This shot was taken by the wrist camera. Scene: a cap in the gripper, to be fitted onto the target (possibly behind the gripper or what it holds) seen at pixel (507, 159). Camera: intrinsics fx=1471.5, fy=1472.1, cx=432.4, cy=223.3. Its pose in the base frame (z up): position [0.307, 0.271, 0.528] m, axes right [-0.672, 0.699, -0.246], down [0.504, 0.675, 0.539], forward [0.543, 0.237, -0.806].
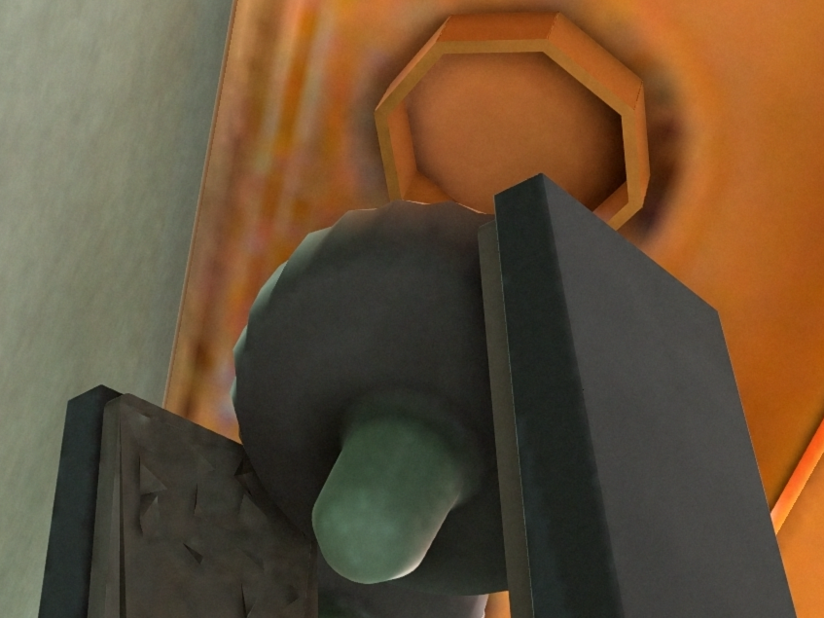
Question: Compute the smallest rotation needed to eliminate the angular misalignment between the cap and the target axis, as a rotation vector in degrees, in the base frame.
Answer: [-6, 2, 0]

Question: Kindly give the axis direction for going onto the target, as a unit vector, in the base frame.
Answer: [0.00, 0.00, -1.00]

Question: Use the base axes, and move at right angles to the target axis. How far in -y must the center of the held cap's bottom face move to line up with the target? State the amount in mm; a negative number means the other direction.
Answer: 2.6

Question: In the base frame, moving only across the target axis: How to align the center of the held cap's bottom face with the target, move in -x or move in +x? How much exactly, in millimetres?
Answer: +x, 0.7 mm

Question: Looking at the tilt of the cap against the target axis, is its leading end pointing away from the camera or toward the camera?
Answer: Away

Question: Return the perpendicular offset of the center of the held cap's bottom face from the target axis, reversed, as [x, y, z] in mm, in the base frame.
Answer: [0.7, -2.6, 0.0]

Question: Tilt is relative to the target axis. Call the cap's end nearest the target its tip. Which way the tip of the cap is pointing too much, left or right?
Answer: It points too much to the right.

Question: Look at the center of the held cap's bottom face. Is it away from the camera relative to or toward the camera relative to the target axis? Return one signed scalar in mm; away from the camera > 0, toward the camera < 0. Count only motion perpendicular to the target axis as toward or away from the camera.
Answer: 0.6
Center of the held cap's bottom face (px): (451, 375)
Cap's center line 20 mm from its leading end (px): (376, 515)
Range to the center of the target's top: 15.9 cm
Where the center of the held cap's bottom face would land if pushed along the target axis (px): (528, 172)
